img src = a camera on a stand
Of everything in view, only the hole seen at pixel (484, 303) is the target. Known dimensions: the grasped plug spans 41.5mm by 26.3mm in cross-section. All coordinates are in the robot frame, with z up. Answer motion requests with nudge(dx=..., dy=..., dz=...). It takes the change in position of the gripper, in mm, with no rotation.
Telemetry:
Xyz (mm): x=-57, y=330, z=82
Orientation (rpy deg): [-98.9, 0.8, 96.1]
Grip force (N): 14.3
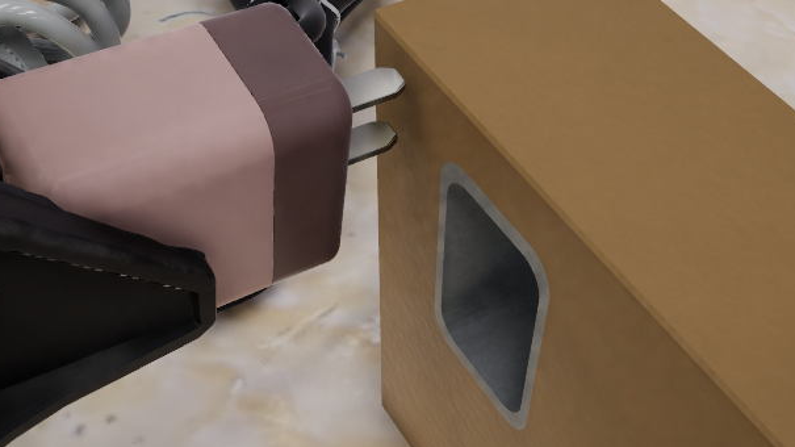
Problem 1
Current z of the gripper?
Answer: 82
